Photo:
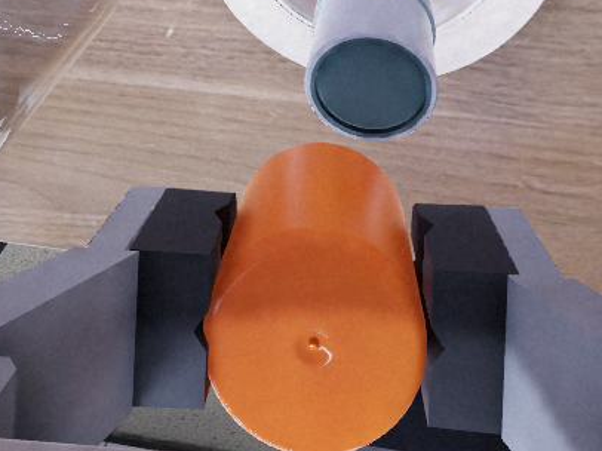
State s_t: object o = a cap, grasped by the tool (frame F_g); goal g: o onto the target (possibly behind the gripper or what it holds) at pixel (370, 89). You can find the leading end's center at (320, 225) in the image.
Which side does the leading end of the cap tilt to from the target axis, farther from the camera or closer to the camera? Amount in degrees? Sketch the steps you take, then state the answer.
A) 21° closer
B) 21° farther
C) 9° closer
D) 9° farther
If it were straight, the cap would be seen about 51° from end-on
It's seen about 30° from end-on
Its tail end leans 51 - 30 = 21° closer to the camera, so its leading end points farther from the camera
So: B
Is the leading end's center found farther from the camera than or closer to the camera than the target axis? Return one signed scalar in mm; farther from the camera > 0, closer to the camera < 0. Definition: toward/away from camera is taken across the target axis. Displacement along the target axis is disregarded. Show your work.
Leading end at (320, 225), target at (370, 89)
Gap along the axis ≈ 18.8 mm
Pushed straight on, it lands at (332, 137)
Its miss has a component of 52.6 px farther from the camera
Scale that way ≈ 4.31 px/mm
Offset = 52.6 / 4.31 = 12.2 mm
So: 12.2
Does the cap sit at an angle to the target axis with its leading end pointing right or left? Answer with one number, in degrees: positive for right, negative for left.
-3
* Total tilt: 21°
